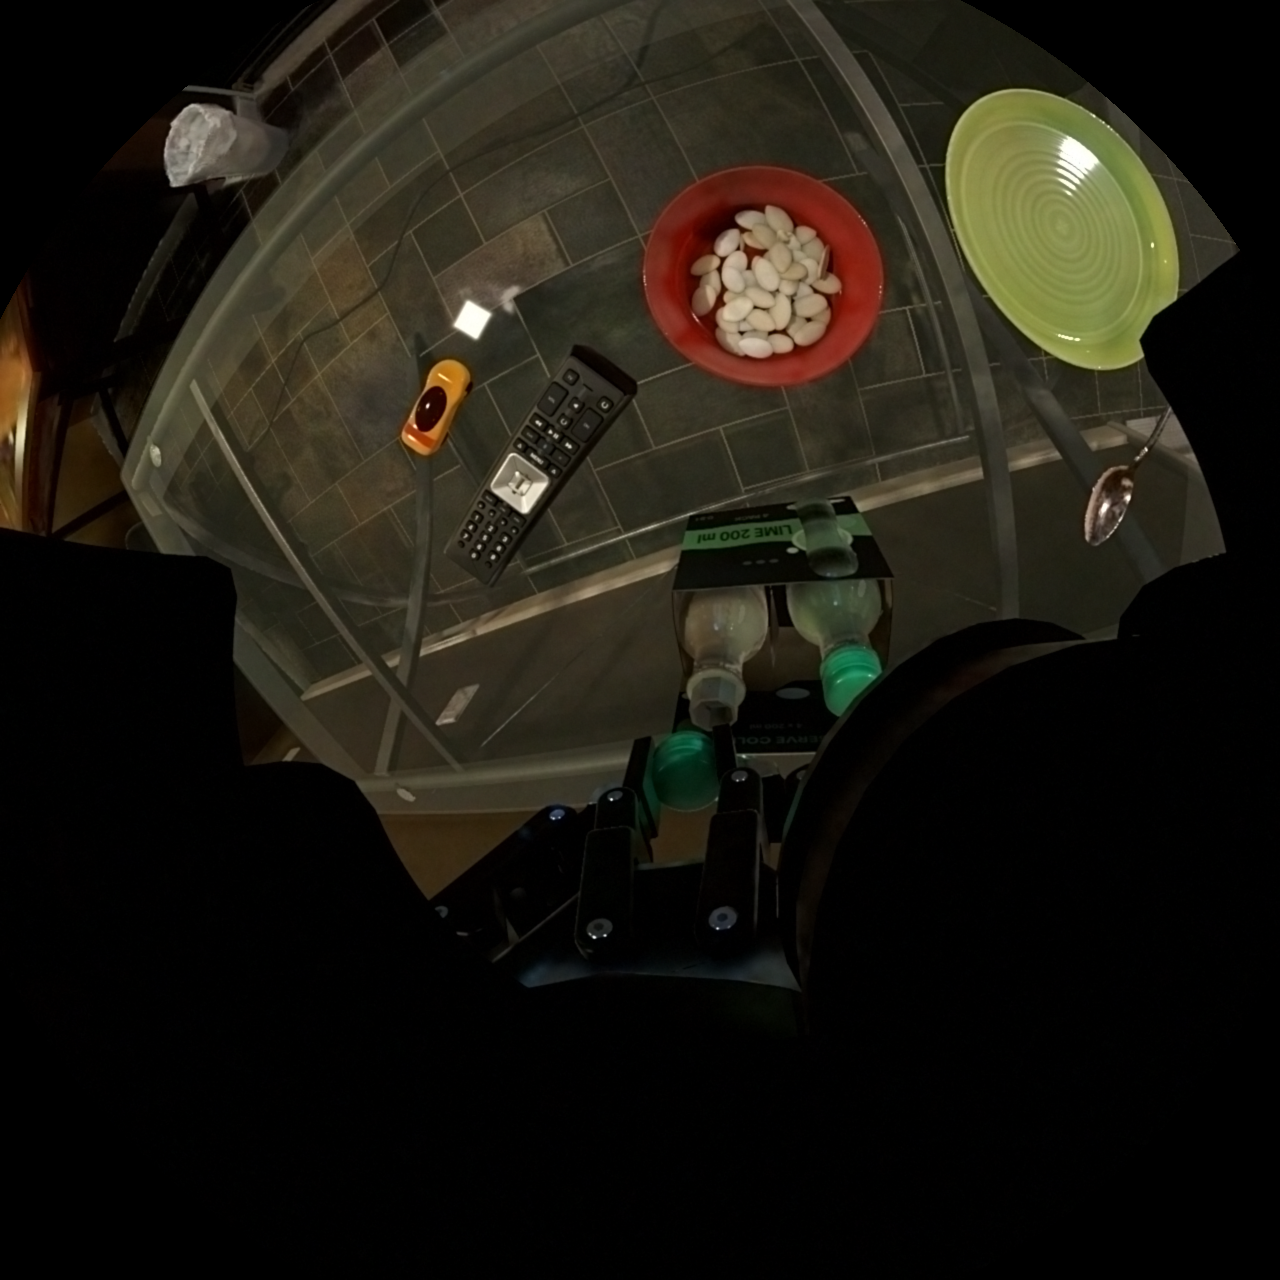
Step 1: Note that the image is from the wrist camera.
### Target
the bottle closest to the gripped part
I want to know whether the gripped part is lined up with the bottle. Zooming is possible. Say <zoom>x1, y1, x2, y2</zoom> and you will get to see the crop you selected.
<zoom>580, 610, 780, 810</zoom>
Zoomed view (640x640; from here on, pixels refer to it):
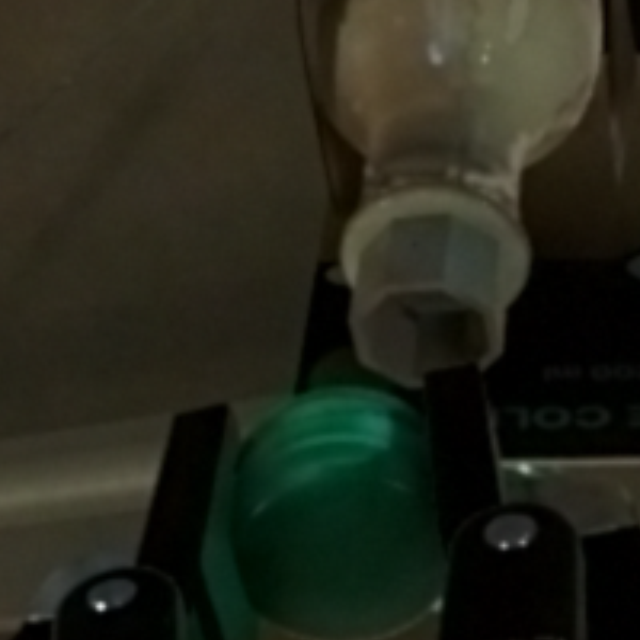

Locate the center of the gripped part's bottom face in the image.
[342, 477]

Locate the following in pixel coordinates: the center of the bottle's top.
[425, 336]

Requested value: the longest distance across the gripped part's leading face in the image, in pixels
218 px

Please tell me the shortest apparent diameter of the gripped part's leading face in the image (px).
179 px

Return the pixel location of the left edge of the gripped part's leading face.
[234, 467]

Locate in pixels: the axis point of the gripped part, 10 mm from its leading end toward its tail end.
[341, 526]

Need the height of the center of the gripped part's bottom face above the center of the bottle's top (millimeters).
28.1 mm

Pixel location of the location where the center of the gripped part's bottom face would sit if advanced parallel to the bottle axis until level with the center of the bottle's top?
[368, 313]

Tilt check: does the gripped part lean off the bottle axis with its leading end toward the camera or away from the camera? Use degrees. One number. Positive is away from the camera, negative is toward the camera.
17

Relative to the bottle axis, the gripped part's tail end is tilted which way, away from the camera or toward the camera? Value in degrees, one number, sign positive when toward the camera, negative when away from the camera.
17

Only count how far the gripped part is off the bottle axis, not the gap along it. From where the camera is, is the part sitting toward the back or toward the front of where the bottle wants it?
front

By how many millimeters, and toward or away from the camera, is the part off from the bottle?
2.9 mm toward the camera.

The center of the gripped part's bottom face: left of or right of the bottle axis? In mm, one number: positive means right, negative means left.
-7.8
